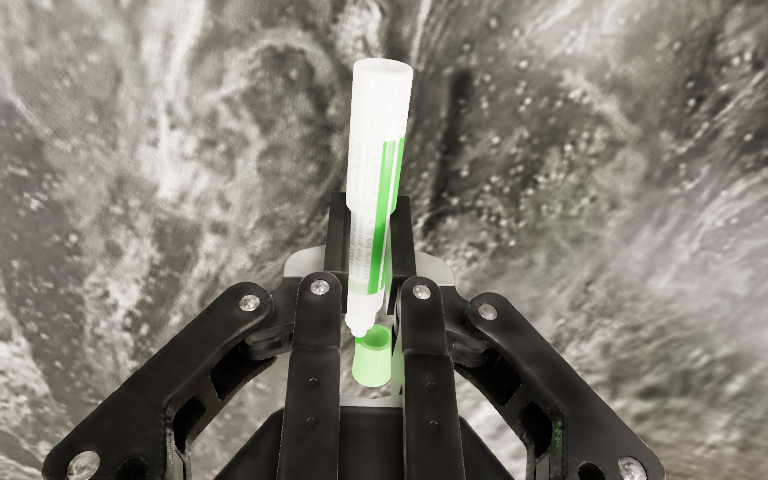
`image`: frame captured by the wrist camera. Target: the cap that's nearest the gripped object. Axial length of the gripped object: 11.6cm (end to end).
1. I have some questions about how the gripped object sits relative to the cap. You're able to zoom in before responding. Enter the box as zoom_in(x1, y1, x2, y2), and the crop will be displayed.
zoom_in(290, 280, 390, 380)
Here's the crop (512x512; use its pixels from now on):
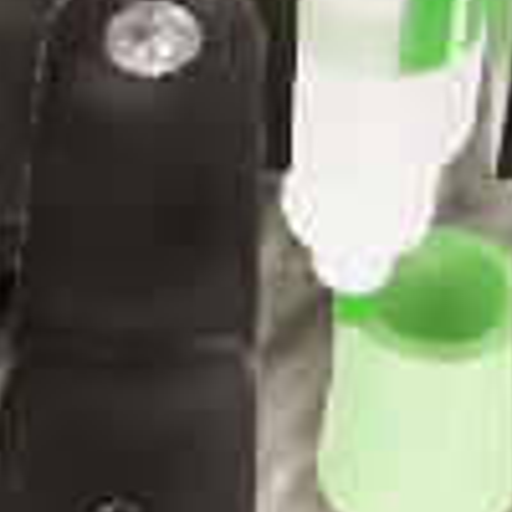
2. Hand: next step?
Tilt the gripped object's tail end 5° farther from the camera, pivoting on its leading end. Shift the gripped object 7 mm right and 5 mm farther from the camera. Then slide it straight in.
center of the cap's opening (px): [438, 290]
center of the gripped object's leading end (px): [349, 313]
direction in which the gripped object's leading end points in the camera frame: [-0.10, 0.80, 0.59]
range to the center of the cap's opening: 20.4 cm
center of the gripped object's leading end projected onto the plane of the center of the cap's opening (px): [348, 325]
